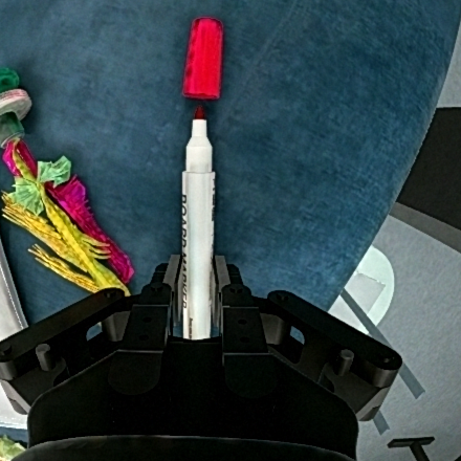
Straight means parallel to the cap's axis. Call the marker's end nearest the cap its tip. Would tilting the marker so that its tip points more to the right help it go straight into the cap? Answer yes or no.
yes
